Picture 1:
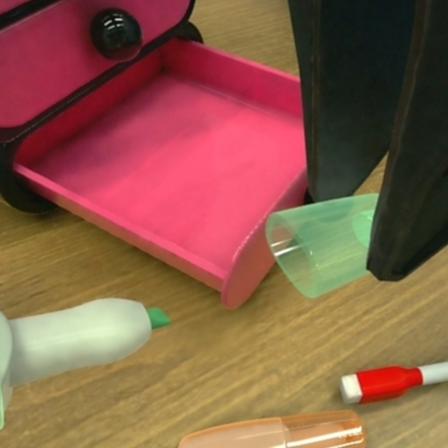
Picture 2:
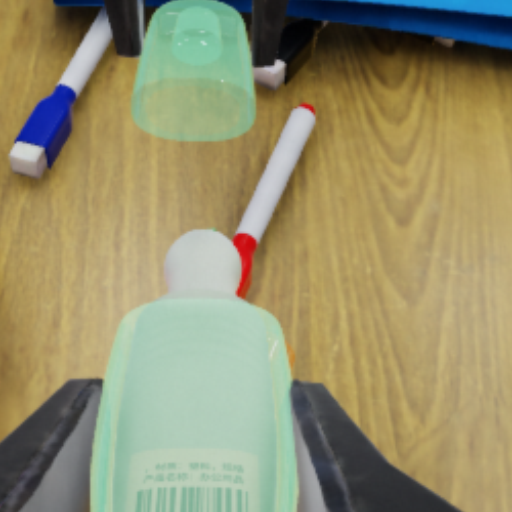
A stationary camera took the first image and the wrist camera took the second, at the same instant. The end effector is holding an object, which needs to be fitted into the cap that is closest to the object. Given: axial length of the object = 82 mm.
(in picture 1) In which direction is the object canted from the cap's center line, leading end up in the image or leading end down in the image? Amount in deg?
down, 5 degrees

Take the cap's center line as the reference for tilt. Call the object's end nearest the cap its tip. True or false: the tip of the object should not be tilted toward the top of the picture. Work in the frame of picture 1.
False

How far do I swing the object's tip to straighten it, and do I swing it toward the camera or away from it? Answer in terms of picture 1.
9°, toward the camera

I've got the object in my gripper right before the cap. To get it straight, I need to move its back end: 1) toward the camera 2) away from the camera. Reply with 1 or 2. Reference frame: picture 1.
2

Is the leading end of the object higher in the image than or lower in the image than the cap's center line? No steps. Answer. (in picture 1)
lower
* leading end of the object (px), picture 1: (167, 315)
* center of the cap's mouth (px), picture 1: (290, 254)
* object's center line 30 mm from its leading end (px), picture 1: (11, 352)
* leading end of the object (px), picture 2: (204, 230)
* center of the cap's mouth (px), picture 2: (193, 111)
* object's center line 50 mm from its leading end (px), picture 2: (197, 406)
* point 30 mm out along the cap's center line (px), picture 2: (188, 204)
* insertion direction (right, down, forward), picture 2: [-0.02, -0.71, 0.71]
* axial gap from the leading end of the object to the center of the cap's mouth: 33.5 mm
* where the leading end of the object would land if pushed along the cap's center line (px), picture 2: (208, 124)
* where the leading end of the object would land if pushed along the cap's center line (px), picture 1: (294, 271)
